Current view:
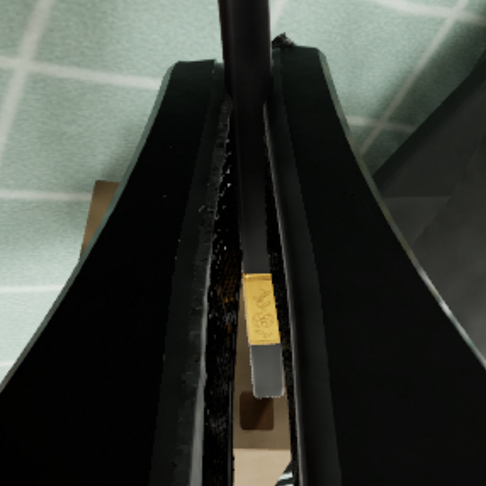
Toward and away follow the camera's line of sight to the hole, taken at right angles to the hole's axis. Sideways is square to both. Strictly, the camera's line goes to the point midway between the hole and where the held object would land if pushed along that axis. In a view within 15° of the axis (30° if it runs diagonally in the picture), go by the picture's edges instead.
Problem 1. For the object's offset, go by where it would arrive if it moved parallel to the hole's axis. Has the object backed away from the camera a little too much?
Yes
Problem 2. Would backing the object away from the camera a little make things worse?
Yes
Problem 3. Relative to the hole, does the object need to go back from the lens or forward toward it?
Forward toward the lens, 1 mm.
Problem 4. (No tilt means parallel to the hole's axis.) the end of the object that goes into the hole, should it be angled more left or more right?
left
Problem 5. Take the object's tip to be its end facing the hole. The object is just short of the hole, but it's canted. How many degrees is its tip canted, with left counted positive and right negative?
-15°
